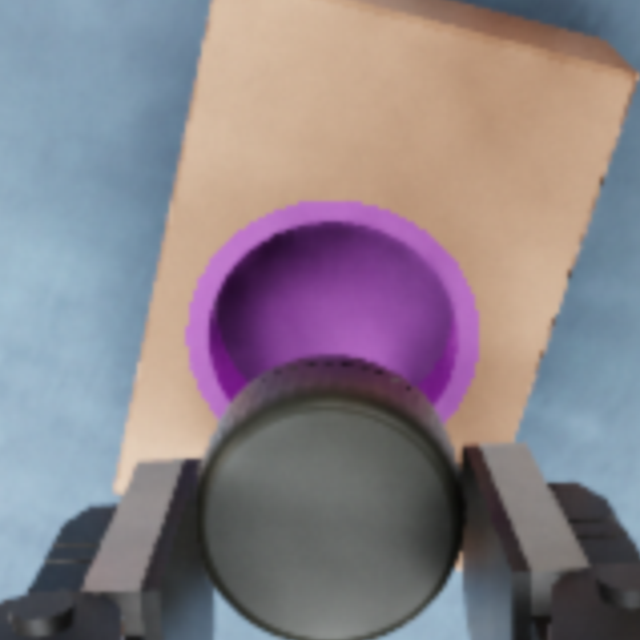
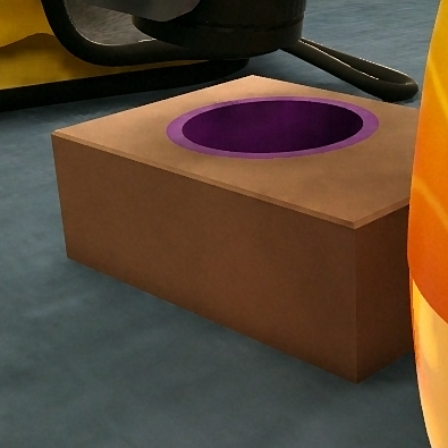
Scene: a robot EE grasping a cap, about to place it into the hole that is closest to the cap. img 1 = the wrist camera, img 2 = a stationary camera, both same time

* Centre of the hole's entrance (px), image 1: [332, 342]
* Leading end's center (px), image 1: [330, 474]
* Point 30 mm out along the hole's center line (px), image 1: [326, 452]
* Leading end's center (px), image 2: [217, 26]
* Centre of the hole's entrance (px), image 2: [272, 124]
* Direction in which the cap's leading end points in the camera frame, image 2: [-0.11, 0.87, 0.47]
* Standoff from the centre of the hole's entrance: 16.1 mm
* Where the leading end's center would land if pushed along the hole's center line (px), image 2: [223, 118]
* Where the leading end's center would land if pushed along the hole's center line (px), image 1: [333, 415]
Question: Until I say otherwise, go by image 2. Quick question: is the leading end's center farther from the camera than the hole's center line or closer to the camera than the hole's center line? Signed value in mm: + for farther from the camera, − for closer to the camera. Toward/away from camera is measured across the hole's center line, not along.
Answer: 5.4
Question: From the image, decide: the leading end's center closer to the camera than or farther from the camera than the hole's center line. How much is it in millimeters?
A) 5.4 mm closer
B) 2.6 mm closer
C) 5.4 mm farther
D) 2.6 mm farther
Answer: C
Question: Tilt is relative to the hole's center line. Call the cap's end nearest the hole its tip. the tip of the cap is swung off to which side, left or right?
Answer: left
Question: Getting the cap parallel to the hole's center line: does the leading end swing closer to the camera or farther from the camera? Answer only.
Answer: Closer
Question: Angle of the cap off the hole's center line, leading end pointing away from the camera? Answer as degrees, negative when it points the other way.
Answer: 5.6
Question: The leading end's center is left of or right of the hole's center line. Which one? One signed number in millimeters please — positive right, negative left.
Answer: -8.5
